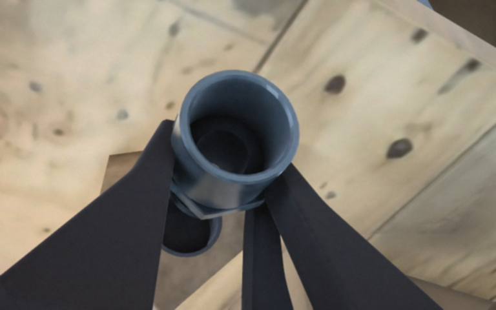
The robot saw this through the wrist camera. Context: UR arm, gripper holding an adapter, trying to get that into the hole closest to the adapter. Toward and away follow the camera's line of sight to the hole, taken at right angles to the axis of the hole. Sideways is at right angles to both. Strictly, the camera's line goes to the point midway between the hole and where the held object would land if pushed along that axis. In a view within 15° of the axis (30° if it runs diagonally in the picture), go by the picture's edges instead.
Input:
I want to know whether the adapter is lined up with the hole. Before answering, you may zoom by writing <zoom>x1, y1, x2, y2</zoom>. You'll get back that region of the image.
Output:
<zoom>70, 50, 330, 310</zoom>
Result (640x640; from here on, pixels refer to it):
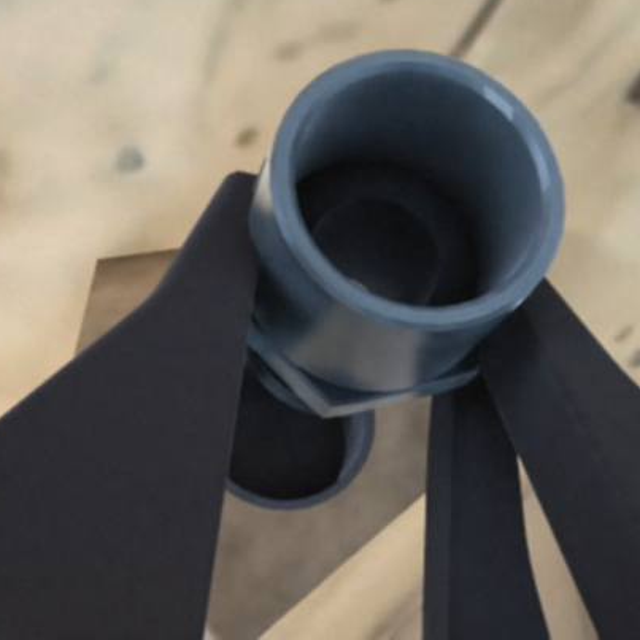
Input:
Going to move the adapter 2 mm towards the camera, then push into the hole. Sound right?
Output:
Yes. It's already straight, so go ahead.
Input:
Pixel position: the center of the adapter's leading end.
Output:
[329, 328]
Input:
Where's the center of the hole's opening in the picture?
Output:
[284, 417]
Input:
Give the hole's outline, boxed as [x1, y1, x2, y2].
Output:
[201, 339, 365, 500]
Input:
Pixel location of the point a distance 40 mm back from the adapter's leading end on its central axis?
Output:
[416, 192]
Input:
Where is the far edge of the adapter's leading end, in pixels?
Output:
[370, 255]
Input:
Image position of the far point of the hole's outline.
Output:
[322, 349]
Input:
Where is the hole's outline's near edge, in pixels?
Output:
[244, 490]
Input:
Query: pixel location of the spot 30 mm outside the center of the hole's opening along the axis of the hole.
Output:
[321, 352]
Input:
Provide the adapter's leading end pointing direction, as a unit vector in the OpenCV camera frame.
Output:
[-0.26, 0.34, 0.90]
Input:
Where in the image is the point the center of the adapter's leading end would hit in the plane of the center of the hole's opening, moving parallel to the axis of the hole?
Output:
[288, 405]
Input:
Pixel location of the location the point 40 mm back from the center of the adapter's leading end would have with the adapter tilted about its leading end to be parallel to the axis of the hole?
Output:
[410, 181]
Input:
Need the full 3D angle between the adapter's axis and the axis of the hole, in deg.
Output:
2°
